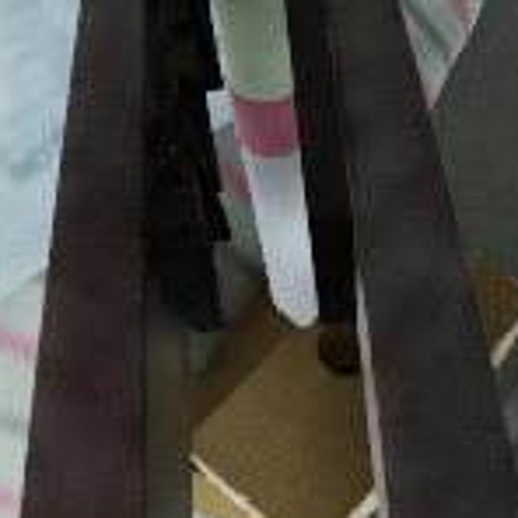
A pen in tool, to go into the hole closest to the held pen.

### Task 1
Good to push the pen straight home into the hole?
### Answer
Not yet. Tilt the pen's rear end 7 deg toward the bottom of the picture, pivoting on its leading end. Shift the pen 7.5 mm right and 2.4 mm toward the bottom of the picture. Then guide it straight in.

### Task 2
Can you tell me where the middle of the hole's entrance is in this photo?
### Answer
[348, 347]

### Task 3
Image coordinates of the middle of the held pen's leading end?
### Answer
[304, 318]

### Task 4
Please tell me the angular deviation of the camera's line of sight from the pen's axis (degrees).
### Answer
23 deg

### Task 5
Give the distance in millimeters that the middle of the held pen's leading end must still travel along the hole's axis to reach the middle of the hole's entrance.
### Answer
Unclear from nearly end-on: probably 0 to 18 mm. A look from the side would help.

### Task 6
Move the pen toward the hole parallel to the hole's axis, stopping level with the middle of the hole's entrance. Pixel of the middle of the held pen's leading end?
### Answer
[306, 338]
